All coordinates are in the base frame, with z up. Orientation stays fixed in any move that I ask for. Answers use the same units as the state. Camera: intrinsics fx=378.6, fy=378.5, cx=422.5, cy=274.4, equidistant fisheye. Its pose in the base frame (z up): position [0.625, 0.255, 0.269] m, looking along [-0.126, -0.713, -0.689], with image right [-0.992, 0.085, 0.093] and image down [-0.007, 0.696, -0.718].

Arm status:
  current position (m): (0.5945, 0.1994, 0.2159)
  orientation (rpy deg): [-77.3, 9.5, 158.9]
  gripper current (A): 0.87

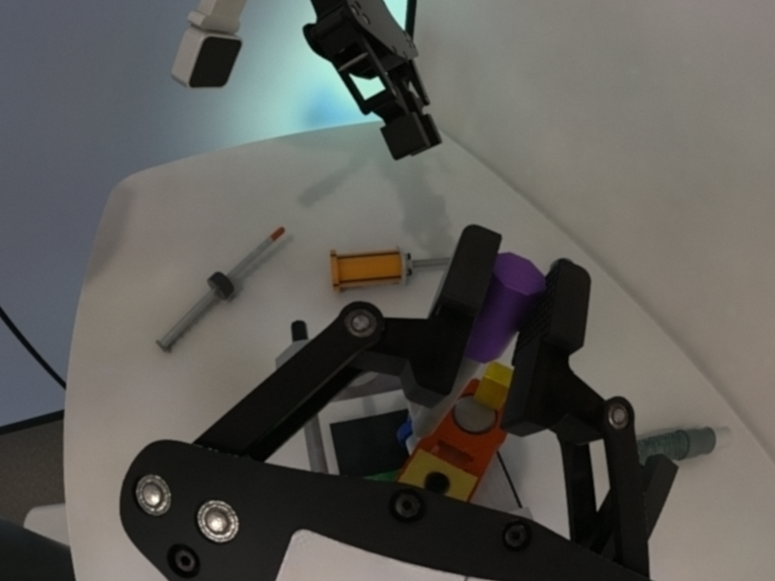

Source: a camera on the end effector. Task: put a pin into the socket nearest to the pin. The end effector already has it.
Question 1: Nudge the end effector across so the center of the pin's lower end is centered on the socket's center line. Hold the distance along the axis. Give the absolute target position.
(0.5893, 0.2171, 0.2159)
